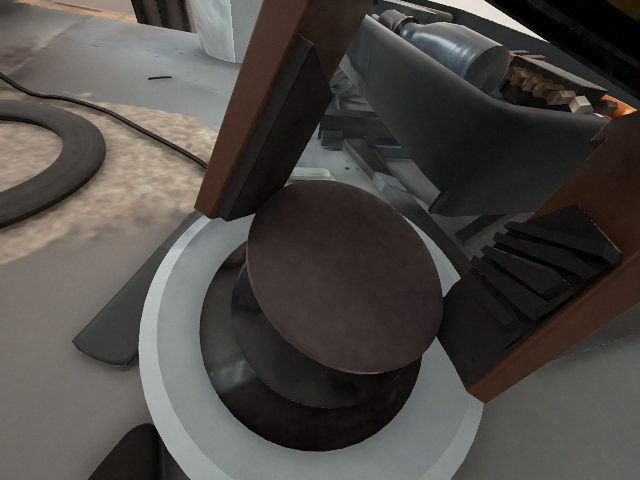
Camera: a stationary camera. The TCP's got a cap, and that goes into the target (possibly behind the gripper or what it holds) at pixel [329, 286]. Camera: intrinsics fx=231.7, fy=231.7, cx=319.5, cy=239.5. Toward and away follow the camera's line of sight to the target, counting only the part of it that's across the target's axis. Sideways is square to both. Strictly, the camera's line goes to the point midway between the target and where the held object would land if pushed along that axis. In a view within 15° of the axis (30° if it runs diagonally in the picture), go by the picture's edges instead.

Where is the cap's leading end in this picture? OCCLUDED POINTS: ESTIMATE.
(349, 260)
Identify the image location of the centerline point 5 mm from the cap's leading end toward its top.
(357, 251)
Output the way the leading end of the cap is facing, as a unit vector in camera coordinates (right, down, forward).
[-0.36, 0.55, 0.75]
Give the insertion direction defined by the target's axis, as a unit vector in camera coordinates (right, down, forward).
[-0.19, 0.61, 0.77]
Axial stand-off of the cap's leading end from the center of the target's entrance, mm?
17.9 mm
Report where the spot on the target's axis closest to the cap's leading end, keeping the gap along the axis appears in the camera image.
(343, 258)
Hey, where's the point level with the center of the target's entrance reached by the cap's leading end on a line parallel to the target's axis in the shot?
(334, 288)
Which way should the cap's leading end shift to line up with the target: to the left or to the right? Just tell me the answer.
left
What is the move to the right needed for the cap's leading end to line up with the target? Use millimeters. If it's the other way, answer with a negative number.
-1.8
